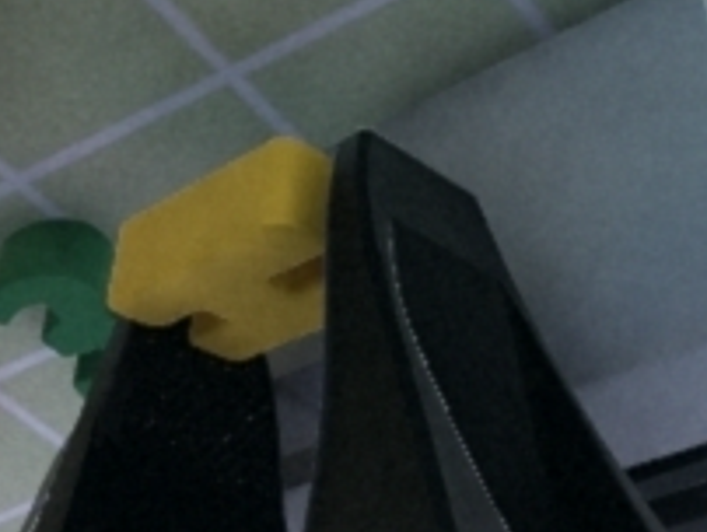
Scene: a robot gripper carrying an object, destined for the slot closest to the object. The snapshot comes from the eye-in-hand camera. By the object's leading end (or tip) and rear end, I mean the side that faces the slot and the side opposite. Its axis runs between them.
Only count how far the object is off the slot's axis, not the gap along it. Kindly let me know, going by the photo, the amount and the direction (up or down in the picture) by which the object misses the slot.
Up, 6 mm
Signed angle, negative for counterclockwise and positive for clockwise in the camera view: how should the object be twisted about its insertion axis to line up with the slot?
-6.6°
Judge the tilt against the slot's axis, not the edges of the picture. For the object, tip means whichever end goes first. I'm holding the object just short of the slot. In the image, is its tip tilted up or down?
Up
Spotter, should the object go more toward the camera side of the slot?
No
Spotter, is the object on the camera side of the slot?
Yes
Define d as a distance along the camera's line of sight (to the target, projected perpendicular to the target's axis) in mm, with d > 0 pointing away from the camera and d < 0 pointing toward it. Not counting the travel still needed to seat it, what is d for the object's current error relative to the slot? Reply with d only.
-2
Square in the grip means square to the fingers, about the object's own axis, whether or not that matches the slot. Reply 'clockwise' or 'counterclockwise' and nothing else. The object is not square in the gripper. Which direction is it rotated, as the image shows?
clockwise
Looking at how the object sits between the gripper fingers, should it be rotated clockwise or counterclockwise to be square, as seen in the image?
Counterclockwise
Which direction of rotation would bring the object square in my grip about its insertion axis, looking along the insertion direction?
Counterclockwise
